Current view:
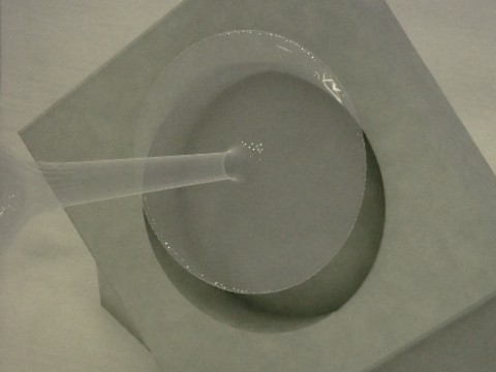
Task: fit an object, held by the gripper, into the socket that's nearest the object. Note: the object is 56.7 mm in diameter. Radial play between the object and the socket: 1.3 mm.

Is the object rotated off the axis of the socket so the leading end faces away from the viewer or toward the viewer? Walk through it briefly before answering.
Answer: If it were straight, the object would be seen about 25° from end-on
It's seen about 29° from end-on
Its rear end leans 29 - 25 = 4° away from the viewer, so its leading end points toward the viewer
So: Toward

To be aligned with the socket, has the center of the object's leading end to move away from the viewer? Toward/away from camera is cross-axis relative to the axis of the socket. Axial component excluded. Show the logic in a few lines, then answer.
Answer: Leading end at [247, 163], socket at [259, 203]
Gap along the axis ≈ 8.1 mm
Pushed straight in, it lands at [262, 160]
Its miss has a component of 12.8 px toward the viewer
Scale that way ≈ 4.1 px/mm
Offset = 12.8 / 4.1 = 3.1 mm
So: Yes

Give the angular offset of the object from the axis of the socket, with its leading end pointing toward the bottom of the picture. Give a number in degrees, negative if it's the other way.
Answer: +2

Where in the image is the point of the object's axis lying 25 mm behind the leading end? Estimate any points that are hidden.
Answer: [185, 170]

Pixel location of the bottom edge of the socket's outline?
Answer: [290, 331]

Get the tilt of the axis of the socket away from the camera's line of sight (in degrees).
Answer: 25°

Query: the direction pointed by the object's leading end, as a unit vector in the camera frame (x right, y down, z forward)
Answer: [0.43, -0.12, 0.90]

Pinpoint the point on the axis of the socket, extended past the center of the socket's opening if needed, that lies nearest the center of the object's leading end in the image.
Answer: [244, 207]
